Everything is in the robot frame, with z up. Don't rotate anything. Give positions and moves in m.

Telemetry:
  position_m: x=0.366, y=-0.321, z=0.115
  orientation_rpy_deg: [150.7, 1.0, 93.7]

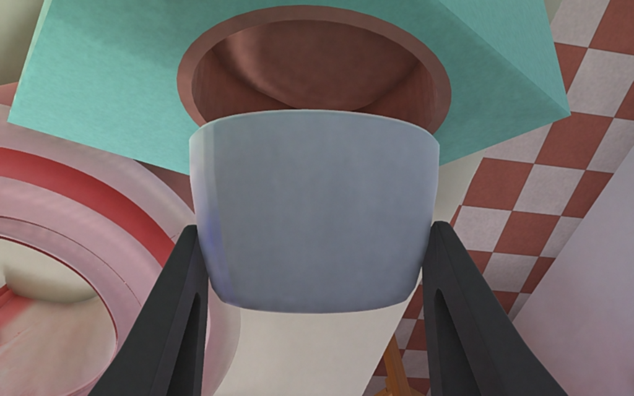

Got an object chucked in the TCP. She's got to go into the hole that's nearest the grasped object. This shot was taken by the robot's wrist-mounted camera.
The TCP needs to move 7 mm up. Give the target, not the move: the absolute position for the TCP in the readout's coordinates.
x=0.366, y=-0.321, z=0.122
